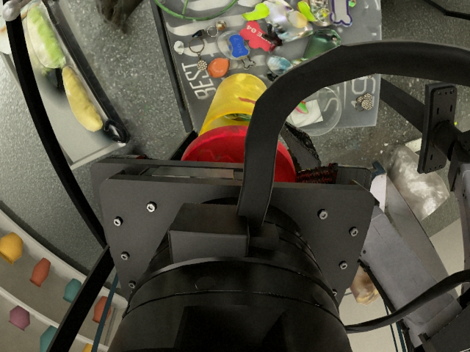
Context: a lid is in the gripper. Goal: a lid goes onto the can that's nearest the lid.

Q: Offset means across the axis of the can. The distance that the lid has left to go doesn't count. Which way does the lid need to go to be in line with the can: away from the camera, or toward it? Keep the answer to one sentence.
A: It needs to go away from the camera.
